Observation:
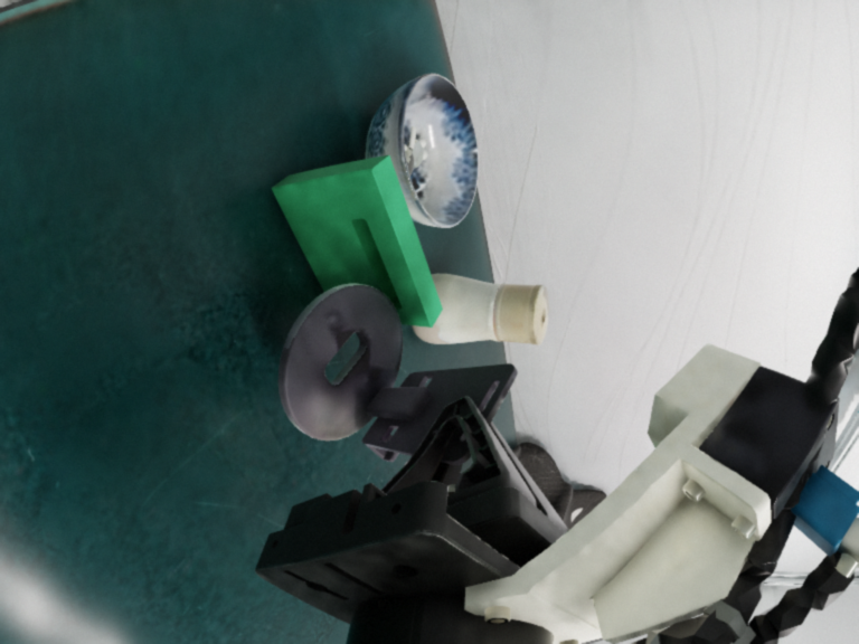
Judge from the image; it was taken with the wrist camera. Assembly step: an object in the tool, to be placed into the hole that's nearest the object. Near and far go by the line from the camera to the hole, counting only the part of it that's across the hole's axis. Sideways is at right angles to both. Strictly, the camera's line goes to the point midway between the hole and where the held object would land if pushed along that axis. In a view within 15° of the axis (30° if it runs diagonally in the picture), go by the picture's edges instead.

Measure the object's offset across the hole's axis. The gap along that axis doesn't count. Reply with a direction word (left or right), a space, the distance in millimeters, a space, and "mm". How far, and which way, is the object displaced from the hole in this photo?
right 21.4 mm

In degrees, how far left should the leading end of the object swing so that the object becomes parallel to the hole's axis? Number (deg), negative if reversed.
+4

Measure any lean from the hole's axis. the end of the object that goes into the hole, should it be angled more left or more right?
left

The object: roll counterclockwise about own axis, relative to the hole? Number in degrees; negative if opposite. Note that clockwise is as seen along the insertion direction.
-1

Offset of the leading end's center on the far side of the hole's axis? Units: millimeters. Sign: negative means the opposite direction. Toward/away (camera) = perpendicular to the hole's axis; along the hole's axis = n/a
+17.6

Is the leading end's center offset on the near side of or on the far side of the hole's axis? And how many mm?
far side, 17.6 mm

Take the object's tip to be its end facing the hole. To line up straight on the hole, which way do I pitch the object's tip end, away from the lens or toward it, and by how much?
Away from the lens, 8°

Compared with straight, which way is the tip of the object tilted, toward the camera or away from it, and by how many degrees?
Toward the camera, 8°
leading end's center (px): (393, 309)
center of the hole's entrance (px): (378, 266)
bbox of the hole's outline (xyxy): [350, 218, 403, 309]
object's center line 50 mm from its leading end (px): (341, 372)
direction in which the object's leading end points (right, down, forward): [0.51, -0.69, 0.51]
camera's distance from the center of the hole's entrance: 22.4 cm
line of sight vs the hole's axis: 50 deg
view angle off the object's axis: 61 deg
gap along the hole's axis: 3.9 mm
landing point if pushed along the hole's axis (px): (396, 304)
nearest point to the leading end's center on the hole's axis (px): (374, 271)
